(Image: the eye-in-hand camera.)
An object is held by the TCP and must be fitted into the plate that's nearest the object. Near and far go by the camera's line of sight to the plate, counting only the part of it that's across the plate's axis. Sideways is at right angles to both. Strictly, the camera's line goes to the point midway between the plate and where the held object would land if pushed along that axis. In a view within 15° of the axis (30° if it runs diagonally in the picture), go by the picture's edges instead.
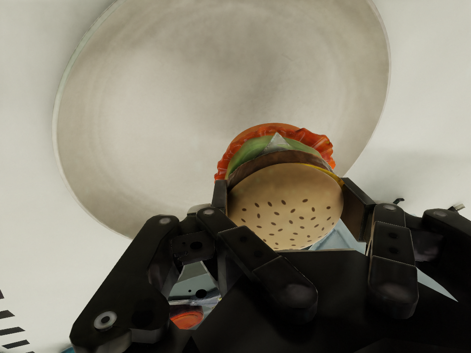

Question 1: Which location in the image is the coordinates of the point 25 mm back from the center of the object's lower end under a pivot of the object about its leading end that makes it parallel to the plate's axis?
(287, 187)
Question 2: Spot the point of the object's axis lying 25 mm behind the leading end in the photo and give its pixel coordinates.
(276, 186)
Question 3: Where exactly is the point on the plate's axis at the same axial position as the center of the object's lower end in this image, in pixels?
(253, 173)
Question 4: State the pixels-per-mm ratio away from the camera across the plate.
0.9
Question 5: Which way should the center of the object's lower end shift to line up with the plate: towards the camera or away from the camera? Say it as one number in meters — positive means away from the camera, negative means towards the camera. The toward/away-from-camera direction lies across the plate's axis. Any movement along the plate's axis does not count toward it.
0.0004
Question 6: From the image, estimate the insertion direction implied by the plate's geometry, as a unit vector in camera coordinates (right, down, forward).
[-0.31, -0.68, 0.66]
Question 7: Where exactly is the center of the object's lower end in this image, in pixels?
(271, 162)
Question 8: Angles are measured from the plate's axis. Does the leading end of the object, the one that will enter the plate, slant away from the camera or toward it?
away
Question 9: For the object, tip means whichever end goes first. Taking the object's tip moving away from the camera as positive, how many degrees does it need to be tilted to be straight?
-10°
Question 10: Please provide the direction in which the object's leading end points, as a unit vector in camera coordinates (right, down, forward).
[-0.02, -0.67, 0.74]
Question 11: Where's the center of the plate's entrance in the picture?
(244, 157)
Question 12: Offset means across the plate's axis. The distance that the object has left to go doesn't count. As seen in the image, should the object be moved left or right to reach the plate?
Left
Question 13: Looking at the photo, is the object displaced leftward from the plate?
No
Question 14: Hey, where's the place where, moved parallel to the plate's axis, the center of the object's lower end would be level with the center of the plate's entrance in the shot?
(262, 146)
